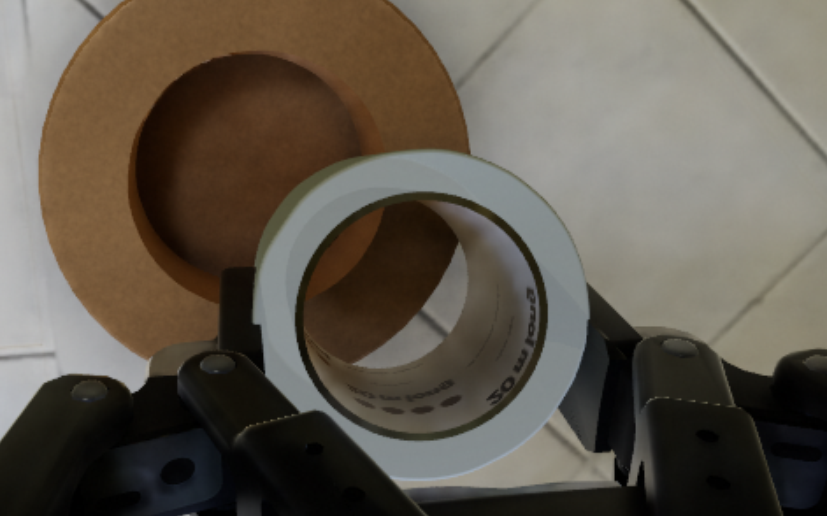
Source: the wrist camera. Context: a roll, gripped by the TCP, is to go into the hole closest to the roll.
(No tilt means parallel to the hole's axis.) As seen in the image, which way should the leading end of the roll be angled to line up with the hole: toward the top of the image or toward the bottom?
top

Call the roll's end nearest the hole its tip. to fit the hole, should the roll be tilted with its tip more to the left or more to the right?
left

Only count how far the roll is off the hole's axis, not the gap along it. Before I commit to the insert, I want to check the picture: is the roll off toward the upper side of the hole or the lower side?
It's off toward the lower side in the picture.

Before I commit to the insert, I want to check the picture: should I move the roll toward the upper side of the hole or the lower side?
Move it toward the upper side in the picture.

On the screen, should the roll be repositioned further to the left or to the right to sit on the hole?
It should be repositioned further to the left.
